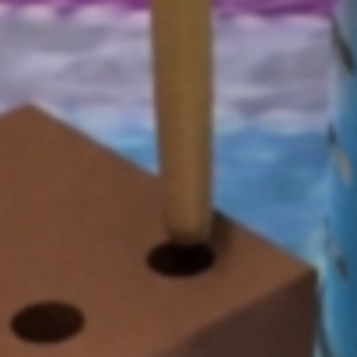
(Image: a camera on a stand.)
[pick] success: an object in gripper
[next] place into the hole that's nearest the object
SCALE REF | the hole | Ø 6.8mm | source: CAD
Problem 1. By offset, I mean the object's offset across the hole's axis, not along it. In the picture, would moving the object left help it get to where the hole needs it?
Yes

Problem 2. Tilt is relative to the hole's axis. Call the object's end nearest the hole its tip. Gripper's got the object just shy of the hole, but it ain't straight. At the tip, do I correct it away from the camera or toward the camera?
Away

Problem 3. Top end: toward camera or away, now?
away

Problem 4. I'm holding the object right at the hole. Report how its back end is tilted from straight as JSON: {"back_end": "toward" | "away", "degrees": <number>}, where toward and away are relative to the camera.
{"back_end": "away", "degrees": 13}

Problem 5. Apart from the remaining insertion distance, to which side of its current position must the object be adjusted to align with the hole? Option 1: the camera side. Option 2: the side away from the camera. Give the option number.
2

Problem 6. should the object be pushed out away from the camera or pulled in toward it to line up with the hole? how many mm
pushed out away from the camera, 3 mm
